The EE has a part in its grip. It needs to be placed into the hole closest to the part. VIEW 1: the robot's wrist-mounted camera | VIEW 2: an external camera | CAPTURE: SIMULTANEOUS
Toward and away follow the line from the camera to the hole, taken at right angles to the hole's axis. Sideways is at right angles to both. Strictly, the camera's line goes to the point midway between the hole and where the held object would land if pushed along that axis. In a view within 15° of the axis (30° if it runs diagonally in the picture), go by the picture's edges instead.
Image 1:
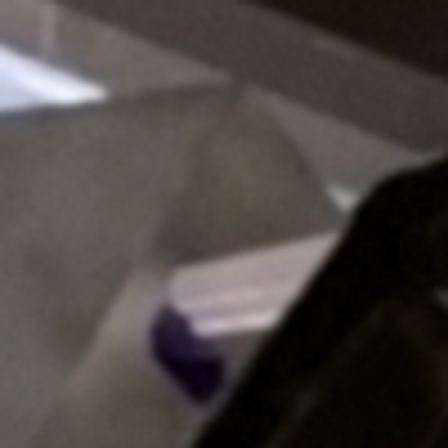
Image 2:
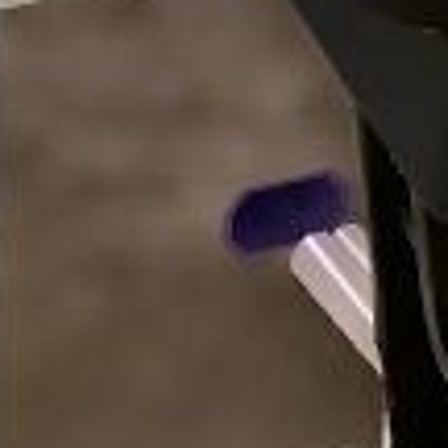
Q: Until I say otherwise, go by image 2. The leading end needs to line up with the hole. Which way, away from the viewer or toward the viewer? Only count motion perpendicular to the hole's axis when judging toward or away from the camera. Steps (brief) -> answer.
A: Image 2: leading end at (328, 250), hole at (285, 214)
Image 1: leading end at (195, 302), hole at (189, 357)
Let g be the gap along the axis, d the offset away from image 2's camera, and s the offset downward in image 2
s ≈ -0.2 mm
In image 2 it looks 3.1 mm out along the axis: 0.65 g + 0.76 d = 3.1
In image 1 it looks -3.4 mm across the axis (down is positive): -1.0 d = -3.4
Solving: g = 0.8 mm, d = 3.4 mm
So: toward
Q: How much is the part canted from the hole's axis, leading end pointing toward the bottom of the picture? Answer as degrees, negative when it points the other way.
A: -3
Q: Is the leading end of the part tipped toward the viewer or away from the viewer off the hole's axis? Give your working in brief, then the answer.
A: Leading end at (328, 250)
10 mm back along its center line: (418, 351)
If it were straight, that would be at (413, 334)
The difference has a component of 16.4 px away from the viewer
At about 13.41 px/mm, that's 16.4 / 13.41 = 1.2 mm
Its tail end leans asin(1.2 / 10) = 7° that way, so its leading end points toward the viewer
So: toward
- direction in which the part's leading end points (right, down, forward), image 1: [-0.83, 0.24, 0.50]
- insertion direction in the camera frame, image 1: [-0.82, 0.13, 0.56]
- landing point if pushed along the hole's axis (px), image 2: (321, 243)
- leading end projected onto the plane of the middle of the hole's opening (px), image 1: (185, 302)
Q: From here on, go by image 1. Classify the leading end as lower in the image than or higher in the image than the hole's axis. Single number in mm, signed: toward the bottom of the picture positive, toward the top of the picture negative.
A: -3.4
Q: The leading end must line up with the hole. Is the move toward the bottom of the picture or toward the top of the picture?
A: down
